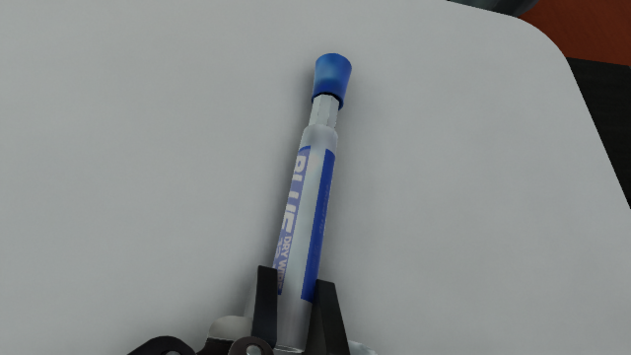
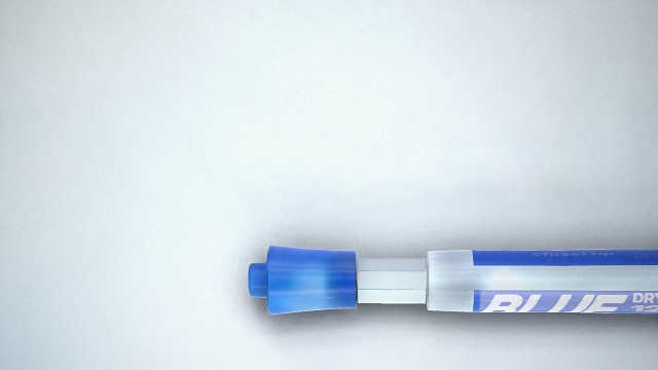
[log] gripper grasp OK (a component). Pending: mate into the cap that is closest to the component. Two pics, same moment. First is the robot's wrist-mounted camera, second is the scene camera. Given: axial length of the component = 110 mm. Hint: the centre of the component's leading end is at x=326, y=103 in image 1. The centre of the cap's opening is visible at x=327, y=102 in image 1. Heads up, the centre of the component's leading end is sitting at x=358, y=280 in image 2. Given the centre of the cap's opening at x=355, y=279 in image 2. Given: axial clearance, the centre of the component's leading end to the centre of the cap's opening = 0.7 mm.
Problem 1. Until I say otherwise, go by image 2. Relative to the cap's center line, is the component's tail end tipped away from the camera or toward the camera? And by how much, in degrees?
0.1° away
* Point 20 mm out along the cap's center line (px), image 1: x=321, y=135
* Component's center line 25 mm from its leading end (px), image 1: x=318, y=145
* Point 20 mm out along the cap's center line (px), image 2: x=429, y=278
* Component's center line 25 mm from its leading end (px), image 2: x=450, y=281
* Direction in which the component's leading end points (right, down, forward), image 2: [-1.00, 0.00, 0.04]
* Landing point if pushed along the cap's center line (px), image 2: x=355, y=280
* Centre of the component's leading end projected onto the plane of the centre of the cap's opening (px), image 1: x=326, y=102
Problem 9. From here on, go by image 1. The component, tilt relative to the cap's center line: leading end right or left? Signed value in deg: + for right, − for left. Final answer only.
0.5
